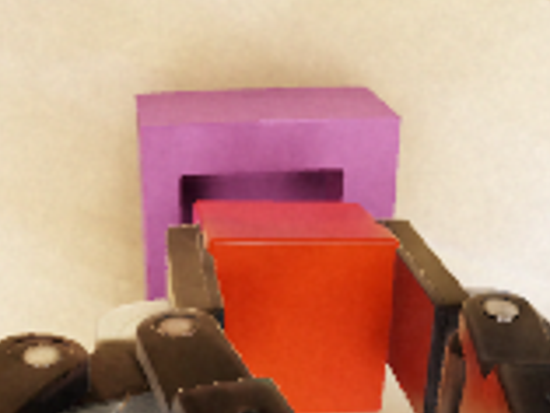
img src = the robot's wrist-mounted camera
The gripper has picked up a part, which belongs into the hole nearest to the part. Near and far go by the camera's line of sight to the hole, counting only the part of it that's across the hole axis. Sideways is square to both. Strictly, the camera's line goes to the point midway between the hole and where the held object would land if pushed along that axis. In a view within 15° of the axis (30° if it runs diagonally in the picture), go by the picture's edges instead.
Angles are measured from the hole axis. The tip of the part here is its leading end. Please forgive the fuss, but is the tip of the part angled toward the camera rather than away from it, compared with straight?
No
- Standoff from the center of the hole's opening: 11.0 mm
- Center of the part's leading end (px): [273, 281]
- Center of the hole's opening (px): [261, 247]
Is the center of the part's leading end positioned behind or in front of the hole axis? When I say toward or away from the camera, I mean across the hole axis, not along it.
Behind
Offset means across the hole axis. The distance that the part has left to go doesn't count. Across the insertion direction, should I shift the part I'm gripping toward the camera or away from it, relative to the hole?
I should shift it toward the camera.
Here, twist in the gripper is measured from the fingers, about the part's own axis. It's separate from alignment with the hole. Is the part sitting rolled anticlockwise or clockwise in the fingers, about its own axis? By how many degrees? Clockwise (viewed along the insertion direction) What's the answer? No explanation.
Clockwise, 2.3°
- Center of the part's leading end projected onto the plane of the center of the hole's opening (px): [264, 257]
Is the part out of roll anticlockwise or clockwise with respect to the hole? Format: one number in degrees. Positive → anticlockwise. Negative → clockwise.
-3.0
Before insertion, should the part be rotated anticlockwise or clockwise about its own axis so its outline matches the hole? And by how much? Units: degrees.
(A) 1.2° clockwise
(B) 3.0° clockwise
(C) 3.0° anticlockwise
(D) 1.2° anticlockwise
C
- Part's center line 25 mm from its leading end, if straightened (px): [299, 345]
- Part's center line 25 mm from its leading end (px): [298, 328]
